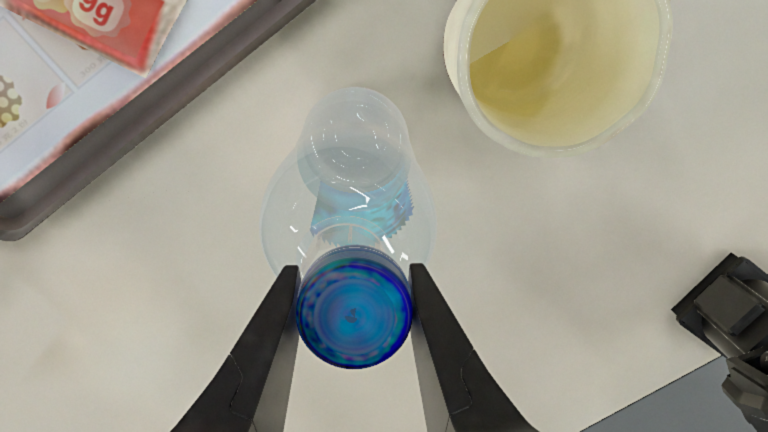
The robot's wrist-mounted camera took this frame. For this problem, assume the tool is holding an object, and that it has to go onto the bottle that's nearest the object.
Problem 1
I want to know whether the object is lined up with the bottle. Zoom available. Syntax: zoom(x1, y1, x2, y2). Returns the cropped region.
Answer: zoom(280, 200, 460, 380)
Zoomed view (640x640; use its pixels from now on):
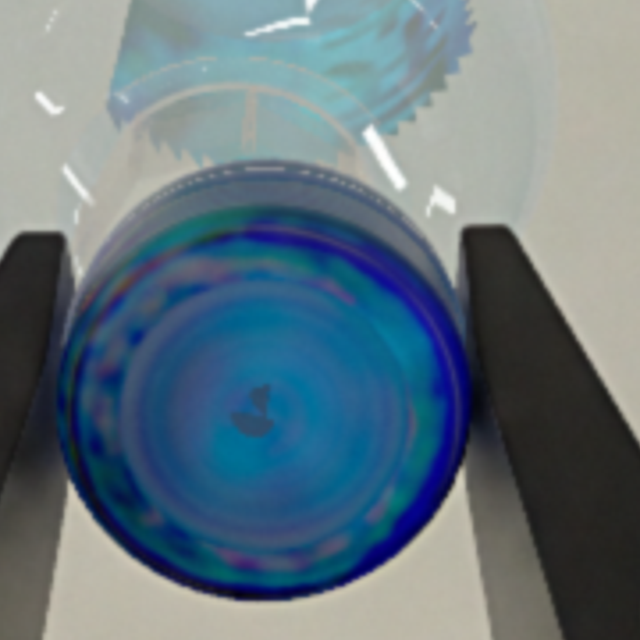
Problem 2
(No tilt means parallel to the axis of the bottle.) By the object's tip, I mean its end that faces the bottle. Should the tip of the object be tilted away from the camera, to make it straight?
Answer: No
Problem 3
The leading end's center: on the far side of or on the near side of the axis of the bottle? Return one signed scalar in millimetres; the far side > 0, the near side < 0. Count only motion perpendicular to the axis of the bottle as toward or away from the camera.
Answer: +1.8
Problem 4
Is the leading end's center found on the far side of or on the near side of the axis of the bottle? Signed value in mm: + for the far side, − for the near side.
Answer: +1.8
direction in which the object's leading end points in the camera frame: [-0.04, -0.20, 0.98]
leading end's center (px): (267, 345)
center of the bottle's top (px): (227, 284)
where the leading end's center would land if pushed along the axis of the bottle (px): (268, 304)
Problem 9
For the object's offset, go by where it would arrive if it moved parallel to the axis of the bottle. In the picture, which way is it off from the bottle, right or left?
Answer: right
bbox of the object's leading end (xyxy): [71, 156, 461, 526]
